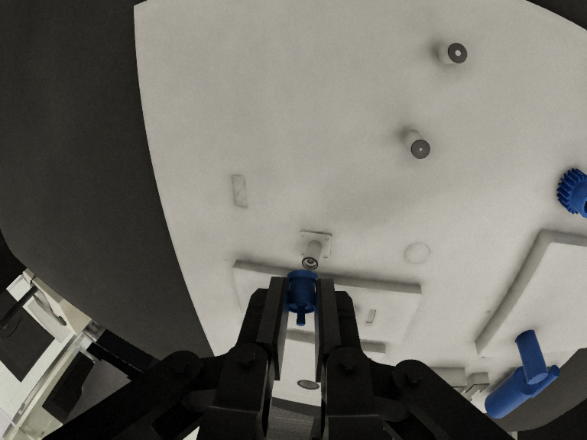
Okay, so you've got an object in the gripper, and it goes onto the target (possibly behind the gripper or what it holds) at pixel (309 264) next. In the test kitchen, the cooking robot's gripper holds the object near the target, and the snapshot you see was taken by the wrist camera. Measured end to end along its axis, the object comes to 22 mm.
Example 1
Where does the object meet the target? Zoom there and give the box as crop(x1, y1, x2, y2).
crop(220, 210, 350, 340)
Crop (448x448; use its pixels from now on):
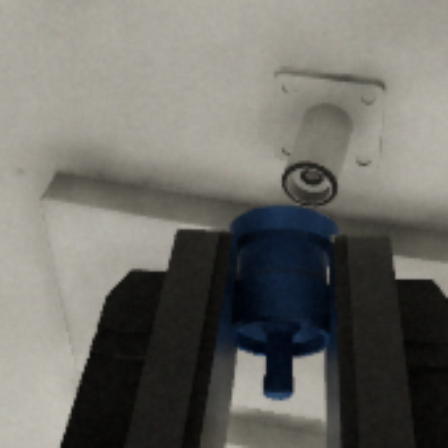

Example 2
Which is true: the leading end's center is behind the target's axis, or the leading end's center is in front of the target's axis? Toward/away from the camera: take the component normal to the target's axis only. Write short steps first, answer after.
Leading end at (284, 230), target at (308, 186)
Gap along the axis ≈ 17.8 mm
Pushed straight on, it lands at (310, 146)
Its miss has a component of 38.6 px toward the viewer
Scale that way ≈ 5.26 px/mm
Offset = 38.6 / 5.26 = 7.3 mm
So: In front

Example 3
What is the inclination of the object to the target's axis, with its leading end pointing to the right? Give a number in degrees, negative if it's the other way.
-13

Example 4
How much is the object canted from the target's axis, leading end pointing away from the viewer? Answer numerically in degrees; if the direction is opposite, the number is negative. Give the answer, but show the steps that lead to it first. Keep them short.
If it were straight, the object would be seen about 45° from end-on
It's seen about 62° from end-on
Its tail end leans 62 - 45 = 17° away from the viewer, so its leading end points toward the viewer
So: -17
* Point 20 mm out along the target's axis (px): (279, 282)
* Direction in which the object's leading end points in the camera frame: [0.05, -0.76, 0.64]
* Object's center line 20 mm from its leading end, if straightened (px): (246, 348)
